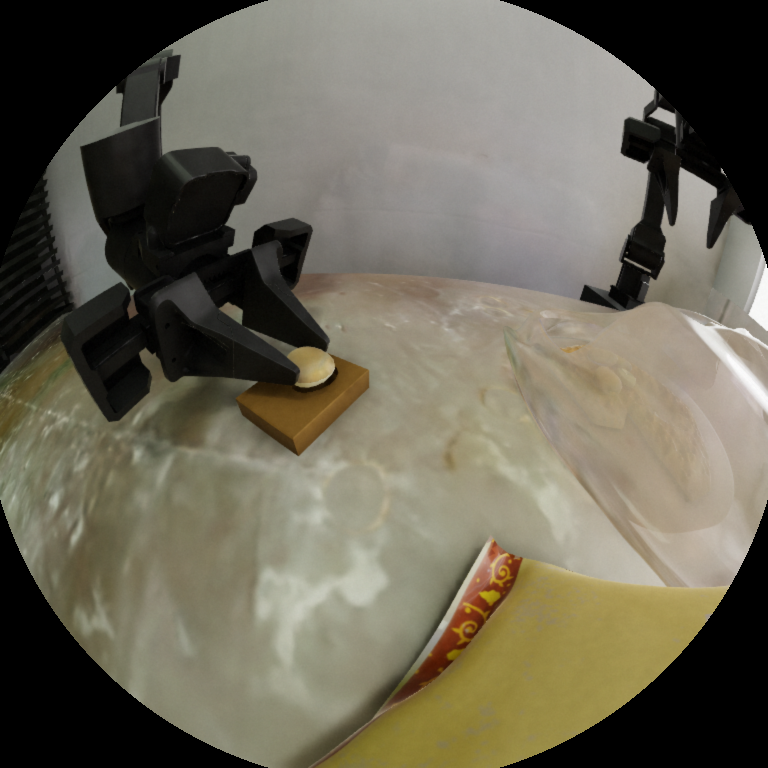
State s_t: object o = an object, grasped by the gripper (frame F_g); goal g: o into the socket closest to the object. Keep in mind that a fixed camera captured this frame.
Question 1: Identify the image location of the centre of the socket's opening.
(311, 374)

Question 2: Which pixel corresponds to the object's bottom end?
(308, 372)

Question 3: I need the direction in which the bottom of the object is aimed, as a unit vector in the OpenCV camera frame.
[-0.17, 0.72, 0.67]

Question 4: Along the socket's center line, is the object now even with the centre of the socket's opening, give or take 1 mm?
No

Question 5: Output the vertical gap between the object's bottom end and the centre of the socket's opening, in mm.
6.5

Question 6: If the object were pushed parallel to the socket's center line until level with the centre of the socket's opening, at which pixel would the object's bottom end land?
(310, 381)

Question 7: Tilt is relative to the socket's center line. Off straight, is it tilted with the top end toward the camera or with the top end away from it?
Top toward

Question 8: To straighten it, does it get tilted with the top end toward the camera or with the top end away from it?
Top away

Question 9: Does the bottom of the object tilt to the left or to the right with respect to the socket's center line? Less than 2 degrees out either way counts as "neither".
Left

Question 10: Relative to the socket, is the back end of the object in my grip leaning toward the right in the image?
Yes

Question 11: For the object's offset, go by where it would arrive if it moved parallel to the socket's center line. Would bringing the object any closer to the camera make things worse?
Yes

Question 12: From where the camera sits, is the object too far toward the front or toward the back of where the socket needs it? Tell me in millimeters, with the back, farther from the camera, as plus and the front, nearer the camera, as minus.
-6.1 mm
